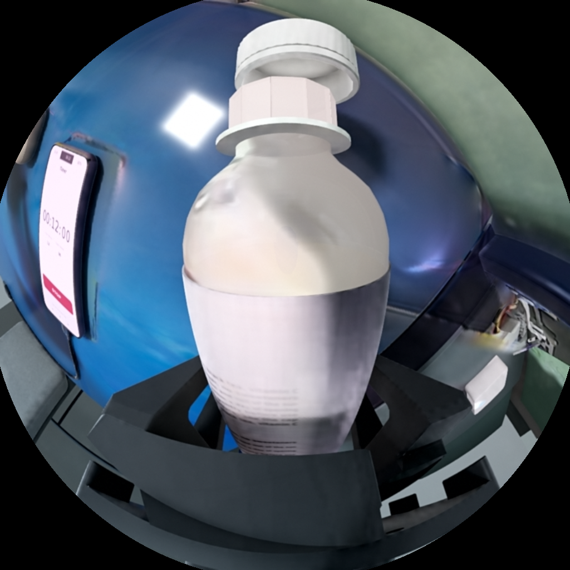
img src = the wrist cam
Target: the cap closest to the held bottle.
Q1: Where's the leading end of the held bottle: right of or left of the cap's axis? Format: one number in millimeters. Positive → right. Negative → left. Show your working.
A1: Leading end at (282, 102), cap at (297, 87)
Gap along the axis ≈ 5.5 mm
Pushed straight in, it lands at (282, 89)
Its miss has a component of 15.4 px left
Scale that way ≈ 3.17 px/mm
Offset = 15.4 / 3.17 = 4.9 mm
Final answer: -4.9
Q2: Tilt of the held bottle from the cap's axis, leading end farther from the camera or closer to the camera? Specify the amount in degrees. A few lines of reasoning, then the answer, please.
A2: If it were straight, the held bottle would be seen about 64° from end-on
It's seen about 62° from end-on
Its back end leans 64 - 62 = 2° closer to the camera, so its leading end points farther from the camera
Final answer: 2 degrees farther
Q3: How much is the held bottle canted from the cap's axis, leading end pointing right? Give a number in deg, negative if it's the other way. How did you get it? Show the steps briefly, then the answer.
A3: Leading end at (282, 102)
50 mm back along its center line: (286, 249)
If it were straight, that would be at (283, 248)
The difference has a component of 3.1 px right
At about 3.03 px/mm, that's 3.1 / 3.03 = 1.0 mm
Its back end leans asin(1.0 / 50) = 1° that way, so its leading end points left
Final answer: -1
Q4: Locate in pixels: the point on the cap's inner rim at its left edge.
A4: (242, 89)
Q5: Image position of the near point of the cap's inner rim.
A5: (299, 56)
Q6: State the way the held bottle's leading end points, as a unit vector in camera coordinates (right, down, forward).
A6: [-0.02, -0.92, -0.39]
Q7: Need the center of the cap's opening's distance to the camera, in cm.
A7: 7.5 cm
